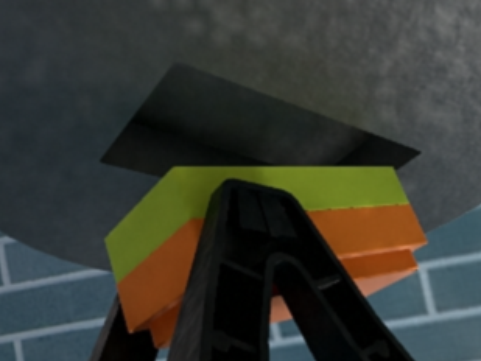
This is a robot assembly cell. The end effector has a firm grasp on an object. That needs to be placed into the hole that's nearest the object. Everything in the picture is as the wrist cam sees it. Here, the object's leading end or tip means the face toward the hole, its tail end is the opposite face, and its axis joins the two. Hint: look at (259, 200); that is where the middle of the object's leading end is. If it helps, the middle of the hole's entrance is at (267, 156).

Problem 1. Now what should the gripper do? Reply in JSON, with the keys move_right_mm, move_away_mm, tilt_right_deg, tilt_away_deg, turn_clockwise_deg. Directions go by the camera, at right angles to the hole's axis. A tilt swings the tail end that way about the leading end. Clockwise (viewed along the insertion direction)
{"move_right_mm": 3.4, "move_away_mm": 0.0, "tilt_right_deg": -11, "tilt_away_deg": -11, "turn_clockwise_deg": 0}
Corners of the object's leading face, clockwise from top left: (173, 166), (393, 166), (313, 221), (103, 239)
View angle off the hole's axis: 56°
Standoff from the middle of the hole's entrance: 11.2 mm
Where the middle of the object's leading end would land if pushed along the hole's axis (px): (253, 159)
